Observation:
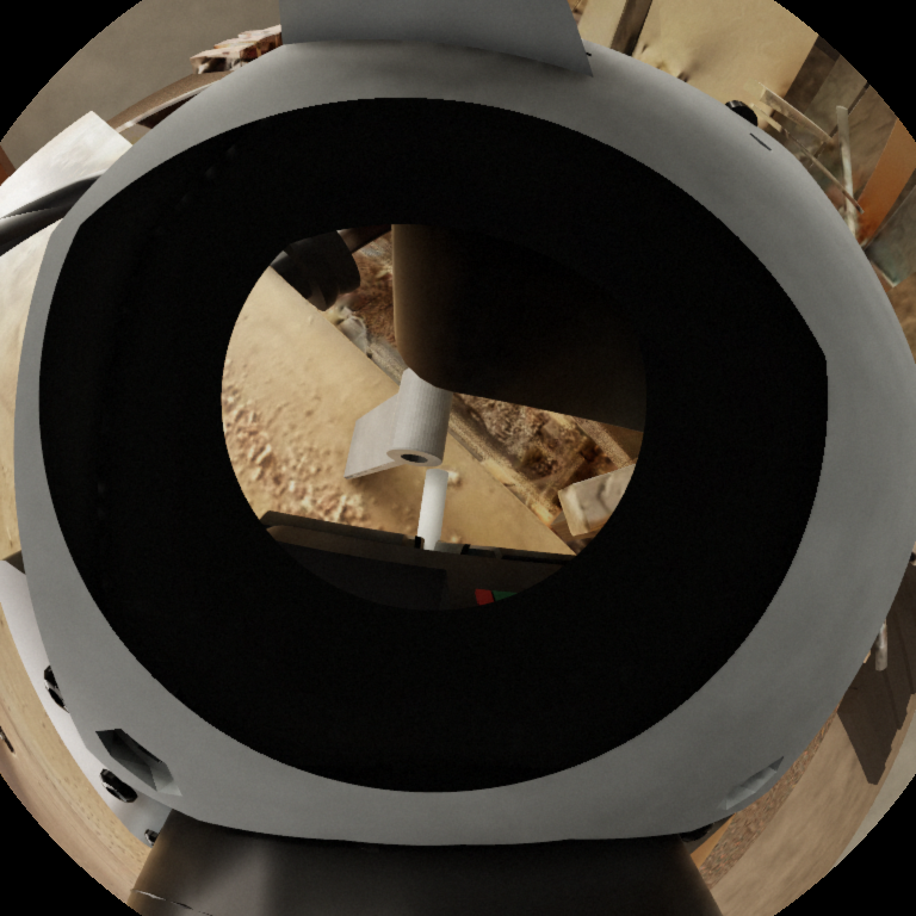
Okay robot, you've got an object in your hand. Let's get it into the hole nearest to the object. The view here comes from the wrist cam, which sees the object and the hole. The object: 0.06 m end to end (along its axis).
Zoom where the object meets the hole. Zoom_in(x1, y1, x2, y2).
zoom_in(360, 450, 490, 580)
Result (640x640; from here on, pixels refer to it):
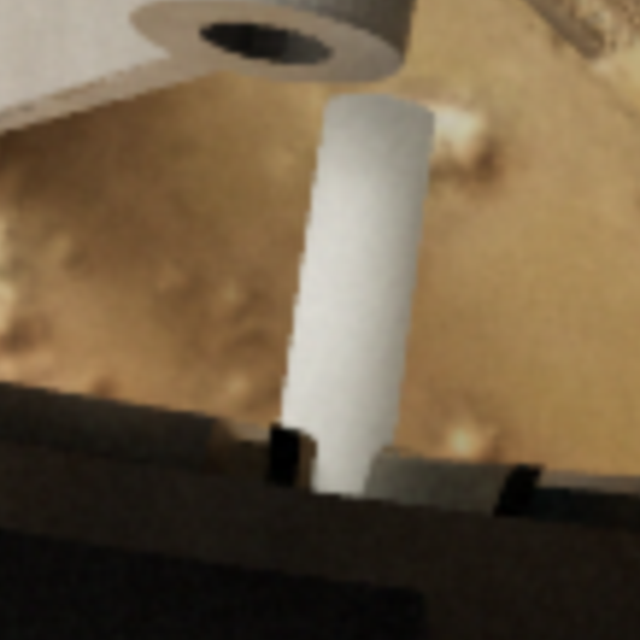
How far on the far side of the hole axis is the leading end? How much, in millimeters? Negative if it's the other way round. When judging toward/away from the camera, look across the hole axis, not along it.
3.8
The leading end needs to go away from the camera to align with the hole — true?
No
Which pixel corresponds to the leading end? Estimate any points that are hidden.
(380, 111)
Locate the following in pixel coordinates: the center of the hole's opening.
(266, 43)
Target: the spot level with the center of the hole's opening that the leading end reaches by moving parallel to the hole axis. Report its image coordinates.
(385, 78)
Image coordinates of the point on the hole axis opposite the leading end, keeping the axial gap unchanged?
(260, 78)
